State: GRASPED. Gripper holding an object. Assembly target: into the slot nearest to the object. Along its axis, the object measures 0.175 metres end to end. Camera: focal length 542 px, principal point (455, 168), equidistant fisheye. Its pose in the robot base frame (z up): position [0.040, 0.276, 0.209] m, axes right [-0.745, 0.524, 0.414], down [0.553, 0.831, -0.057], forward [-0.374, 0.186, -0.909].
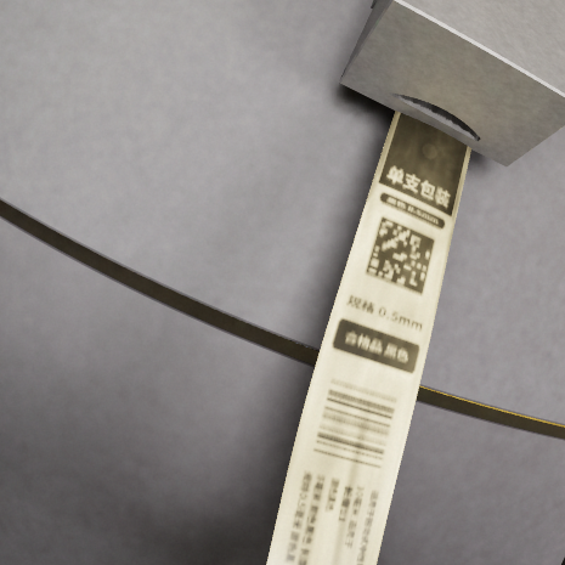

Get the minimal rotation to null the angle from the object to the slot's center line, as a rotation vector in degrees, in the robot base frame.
[-1, 1, 0]
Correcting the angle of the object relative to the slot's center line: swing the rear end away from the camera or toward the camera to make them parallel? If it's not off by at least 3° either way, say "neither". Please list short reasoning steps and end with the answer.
Leading end at (435, 129)
50 mm back along its center line: (394, 282)
If it were straight, that would be at (391, 283)
The difference has a component of 1.5 px toward the camera
At about 1.26 px/mm, that's 1.5 / 1.26 = 1.2 mm
Its rear end leans asin(1.2 / 50) = 1° that way, so its leading end points away from the camera
Answer: neither
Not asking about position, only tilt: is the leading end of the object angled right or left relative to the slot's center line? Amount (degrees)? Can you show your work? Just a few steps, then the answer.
Leading end at (435, 129)
50 mm back along its center line: (394, 282)
If it were straight, that would be at (391, 283)
The difference has a component of 2.5 px right
At about 3.95 px/mm, that's 2.5 / 3.95 = 0.6 mm
Its rear end leans asin(0.6 / 50) = 1° that way, so its leading end points left
Answer: left, 1°
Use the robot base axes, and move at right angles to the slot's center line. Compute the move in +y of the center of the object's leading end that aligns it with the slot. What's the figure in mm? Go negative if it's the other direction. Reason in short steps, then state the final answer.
Move right ≈ -0.3 mm, along [-0.59, 0.74, 0.33]
Move away from the camera ≈ -6.3 mm, along [0.10, 0.47, -0.88]
y: -0.3 × 0.74 + -6.3 × 0.47 = -3.2 mm
Answer: -3.2
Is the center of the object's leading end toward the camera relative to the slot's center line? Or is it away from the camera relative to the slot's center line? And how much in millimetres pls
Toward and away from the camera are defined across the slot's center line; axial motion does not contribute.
away, 6.3 mm
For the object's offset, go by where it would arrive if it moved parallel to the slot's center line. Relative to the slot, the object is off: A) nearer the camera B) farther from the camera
B
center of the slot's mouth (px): (438, 113)
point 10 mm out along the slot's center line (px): (430, 141)
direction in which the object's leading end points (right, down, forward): [0.19, -0.81, 0.55]
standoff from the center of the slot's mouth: 1.1 mm
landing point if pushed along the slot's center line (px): (436, 126)
